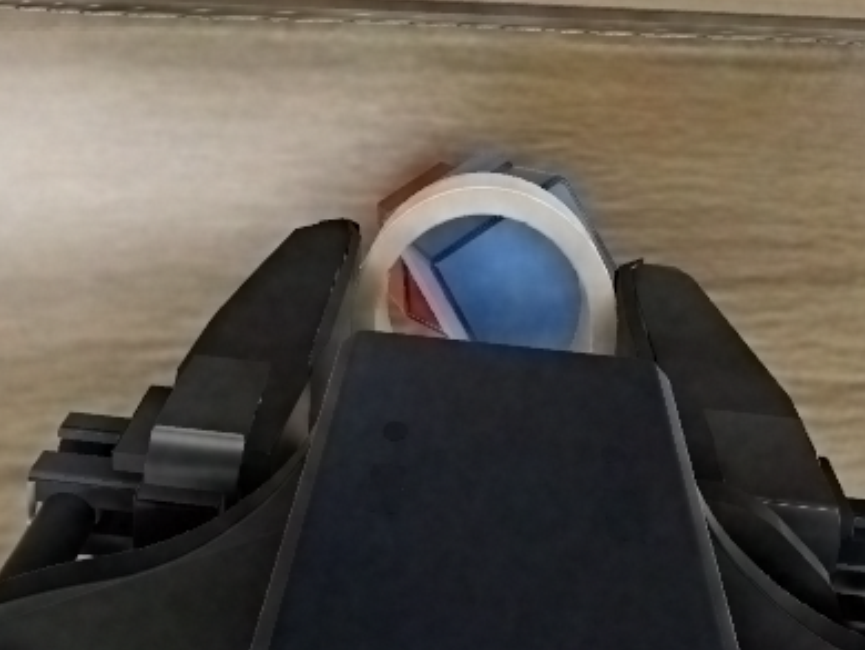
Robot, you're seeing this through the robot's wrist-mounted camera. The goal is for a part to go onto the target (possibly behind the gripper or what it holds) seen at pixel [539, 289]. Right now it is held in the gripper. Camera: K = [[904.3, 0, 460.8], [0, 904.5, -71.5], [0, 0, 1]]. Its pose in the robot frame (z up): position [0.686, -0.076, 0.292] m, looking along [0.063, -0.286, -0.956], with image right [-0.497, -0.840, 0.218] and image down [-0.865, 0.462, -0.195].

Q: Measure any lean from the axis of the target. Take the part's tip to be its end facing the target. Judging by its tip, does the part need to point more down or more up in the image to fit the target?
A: down
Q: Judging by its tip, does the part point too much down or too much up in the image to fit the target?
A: up
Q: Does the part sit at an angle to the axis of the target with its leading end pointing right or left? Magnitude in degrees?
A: right, 14 deg
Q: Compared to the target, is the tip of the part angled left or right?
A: Right.
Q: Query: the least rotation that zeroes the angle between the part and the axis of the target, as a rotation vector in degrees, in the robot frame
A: [15, -3, 0]
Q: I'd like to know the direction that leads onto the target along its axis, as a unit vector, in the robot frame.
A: [0.00, 0.00, -1.00]
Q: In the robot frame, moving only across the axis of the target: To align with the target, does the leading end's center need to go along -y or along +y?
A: -y
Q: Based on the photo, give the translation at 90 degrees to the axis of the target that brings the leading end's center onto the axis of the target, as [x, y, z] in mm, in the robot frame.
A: [-6.3, -9.8, 0.0]
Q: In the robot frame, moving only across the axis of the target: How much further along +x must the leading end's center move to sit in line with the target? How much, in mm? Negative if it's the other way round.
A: -6.3
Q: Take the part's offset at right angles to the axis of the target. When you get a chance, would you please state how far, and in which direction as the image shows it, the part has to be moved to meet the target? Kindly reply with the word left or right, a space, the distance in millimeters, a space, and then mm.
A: right 11.6 mm
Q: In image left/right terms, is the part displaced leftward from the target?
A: Yes
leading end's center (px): [483, 297]
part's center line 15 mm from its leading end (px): [483, 325]
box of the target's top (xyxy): [425, 169, 648, 418]
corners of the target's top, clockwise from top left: [425, 262], [564, 169], [648, 316], [512, 418]
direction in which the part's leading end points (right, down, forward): [0.03, 0.12, 0.99]
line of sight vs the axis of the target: 20 deg
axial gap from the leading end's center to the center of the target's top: 6.3 mm
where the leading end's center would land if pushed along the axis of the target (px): [474, 289]
